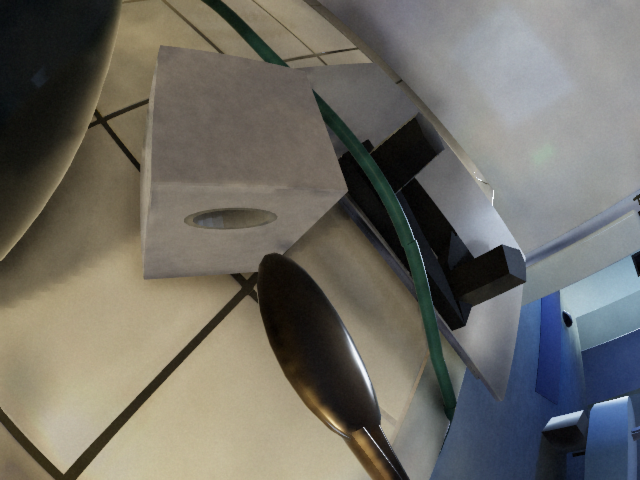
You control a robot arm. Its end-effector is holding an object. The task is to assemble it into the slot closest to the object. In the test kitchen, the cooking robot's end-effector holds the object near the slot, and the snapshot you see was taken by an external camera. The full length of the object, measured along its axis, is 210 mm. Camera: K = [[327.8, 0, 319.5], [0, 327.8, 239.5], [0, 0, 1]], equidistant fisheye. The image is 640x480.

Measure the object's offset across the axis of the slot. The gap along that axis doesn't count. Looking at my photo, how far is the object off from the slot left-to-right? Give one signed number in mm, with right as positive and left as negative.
+9.4 mm

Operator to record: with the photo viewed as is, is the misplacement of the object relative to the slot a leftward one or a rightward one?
Rightward

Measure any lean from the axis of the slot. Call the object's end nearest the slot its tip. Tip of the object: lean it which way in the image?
Right

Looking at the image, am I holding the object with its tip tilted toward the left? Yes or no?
Yes

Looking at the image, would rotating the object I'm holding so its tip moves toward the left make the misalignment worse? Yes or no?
Yes

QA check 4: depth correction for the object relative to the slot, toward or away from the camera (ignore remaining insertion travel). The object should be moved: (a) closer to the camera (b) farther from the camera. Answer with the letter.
a

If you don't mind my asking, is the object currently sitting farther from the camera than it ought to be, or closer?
farther

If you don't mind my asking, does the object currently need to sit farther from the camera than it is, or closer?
closer

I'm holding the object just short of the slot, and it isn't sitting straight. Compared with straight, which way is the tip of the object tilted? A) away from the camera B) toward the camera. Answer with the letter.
A
